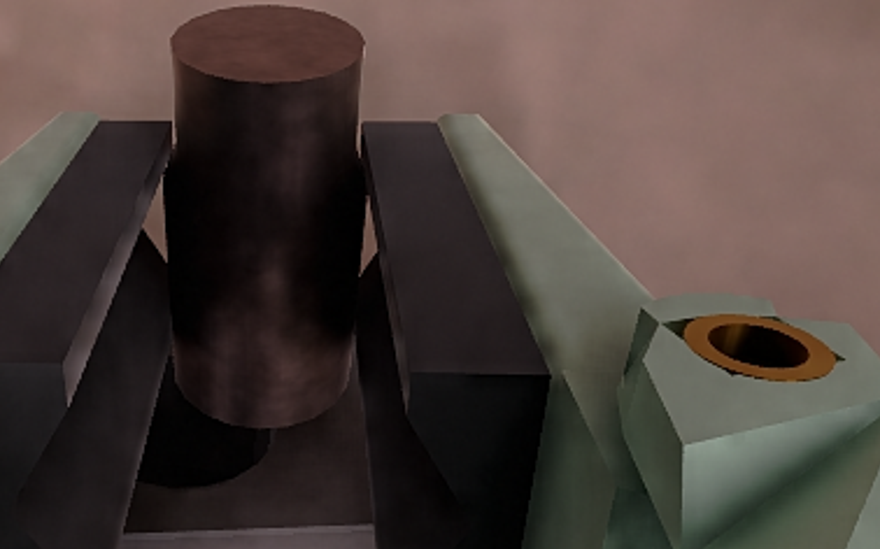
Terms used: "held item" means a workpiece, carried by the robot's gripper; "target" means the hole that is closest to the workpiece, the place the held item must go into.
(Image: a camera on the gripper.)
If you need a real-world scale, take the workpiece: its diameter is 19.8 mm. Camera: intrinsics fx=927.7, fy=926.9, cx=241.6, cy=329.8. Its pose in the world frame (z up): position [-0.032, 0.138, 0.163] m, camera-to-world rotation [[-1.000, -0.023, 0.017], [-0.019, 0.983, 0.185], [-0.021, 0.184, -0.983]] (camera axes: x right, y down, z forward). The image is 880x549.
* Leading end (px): [261, 365]
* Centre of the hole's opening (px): [180, 416]
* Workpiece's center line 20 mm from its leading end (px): [264, 215]
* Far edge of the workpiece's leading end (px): [262, 310]
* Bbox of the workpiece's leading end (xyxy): [173, 310, 350, 428]
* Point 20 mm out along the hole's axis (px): [186, 276]
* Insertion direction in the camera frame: [-0.07, 0.80, 0.59]
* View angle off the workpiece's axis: 48.1°
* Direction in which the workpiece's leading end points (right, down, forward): [0.00, 0.77, 0.64]
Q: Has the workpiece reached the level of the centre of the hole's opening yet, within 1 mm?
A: No
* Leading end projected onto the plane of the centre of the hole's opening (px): [255, 424]
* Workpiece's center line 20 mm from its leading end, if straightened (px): [278, 210]
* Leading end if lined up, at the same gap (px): [182, 357]
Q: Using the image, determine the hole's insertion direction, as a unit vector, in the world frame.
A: [0.06, 0.90, -0.43]
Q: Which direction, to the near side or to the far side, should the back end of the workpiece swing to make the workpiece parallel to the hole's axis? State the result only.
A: Far side
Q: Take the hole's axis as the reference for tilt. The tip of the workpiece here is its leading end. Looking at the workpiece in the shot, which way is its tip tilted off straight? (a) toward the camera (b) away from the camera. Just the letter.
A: b
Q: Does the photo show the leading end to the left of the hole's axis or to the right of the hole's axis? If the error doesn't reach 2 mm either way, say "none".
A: Right
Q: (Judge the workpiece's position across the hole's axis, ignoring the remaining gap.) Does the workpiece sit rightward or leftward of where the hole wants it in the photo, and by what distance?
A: Rightward, 9 mm
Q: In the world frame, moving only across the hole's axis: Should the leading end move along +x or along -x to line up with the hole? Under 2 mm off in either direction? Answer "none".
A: +x
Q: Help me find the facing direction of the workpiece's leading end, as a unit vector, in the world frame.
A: [-0.01, 0.87, -0.49]
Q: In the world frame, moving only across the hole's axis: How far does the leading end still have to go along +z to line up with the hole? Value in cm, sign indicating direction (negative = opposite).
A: 0.0
